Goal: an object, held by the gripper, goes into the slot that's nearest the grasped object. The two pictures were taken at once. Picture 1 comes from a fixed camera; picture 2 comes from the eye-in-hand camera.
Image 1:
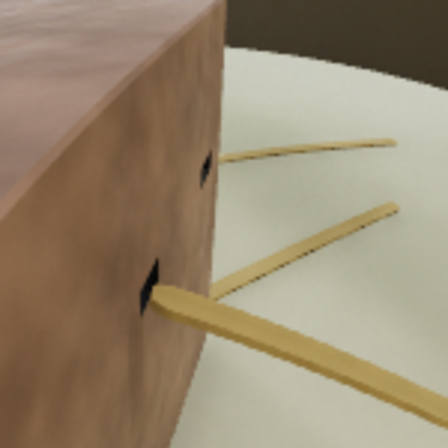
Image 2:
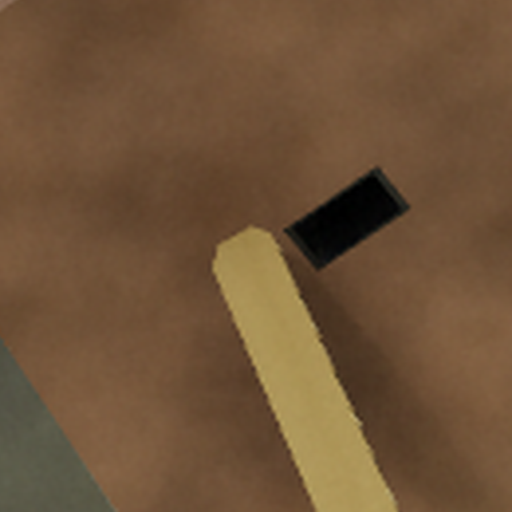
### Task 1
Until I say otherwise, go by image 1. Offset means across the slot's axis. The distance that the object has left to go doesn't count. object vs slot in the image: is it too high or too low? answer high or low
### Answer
low

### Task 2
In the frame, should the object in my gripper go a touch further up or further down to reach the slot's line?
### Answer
up

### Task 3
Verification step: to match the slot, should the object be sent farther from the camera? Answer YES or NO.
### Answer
YES

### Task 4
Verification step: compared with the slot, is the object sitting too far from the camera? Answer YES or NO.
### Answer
NO

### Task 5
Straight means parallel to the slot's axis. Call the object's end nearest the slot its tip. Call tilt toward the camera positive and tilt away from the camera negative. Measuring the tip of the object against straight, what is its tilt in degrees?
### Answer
+15°

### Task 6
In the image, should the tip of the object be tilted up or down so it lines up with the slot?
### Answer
down
